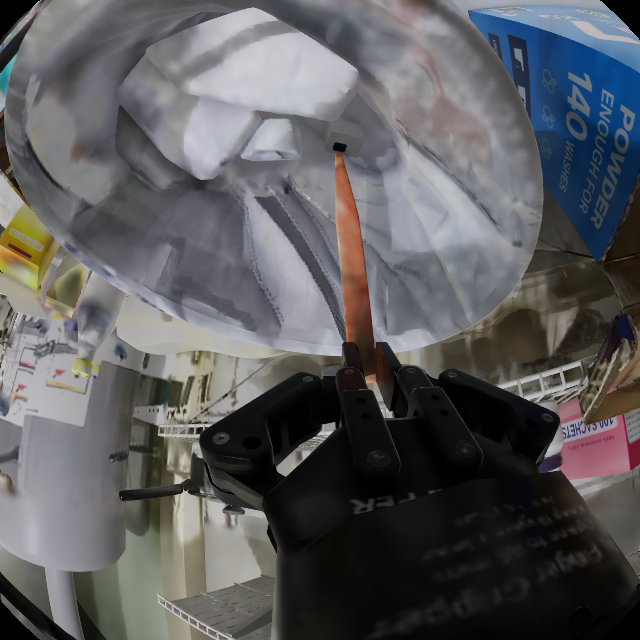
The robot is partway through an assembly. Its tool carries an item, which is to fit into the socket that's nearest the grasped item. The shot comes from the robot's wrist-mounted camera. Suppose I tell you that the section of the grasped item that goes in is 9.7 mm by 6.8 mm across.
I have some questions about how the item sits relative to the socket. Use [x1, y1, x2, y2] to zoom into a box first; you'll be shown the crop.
[300, 110, 400, 210]
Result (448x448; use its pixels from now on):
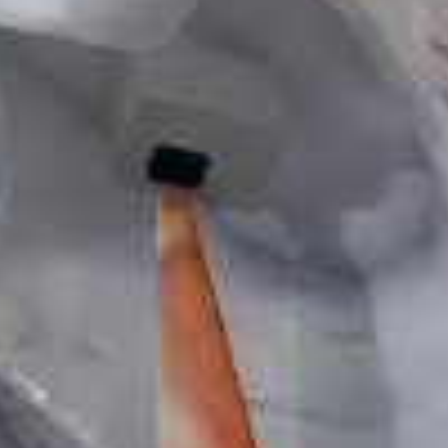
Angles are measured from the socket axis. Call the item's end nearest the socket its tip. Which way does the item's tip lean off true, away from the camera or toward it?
Toward
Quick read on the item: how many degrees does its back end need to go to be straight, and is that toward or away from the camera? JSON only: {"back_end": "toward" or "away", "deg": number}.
{"back_end": "toward", "deg": 7}
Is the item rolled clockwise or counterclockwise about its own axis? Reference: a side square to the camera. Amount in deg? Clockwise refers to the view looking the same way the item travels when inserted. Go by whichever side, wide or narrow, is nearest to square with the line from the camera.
Unclear from this view: somewhere between 12° clockwise and 17° counterclockwise. I'd look again from closer, or from another side.
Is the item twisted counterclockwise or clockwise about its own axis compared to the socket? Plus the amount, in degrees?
Unclear from this view: somewhere between 9° counterclockwise and 38° counterclockwise. A closer look or another angle would help.
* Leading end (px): [171, 199]
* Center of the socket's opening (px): [177, 167]
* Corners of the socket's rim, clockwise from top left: [156, 145], [209, 156], [198, 189], [146, 178]
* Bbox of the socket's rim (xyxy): [146, 145, 209, 189]
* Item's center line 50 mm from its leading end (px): [192, 353]
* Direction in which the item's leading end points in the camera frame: [-0.04, -0.93, 0.37]
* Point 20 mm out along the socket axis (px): [184, 209]
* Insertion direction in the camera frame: [-0.02, -0.88, 0.48]
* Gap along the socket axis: 15.0 mm
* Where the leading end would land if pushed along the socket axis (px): [166, 167]
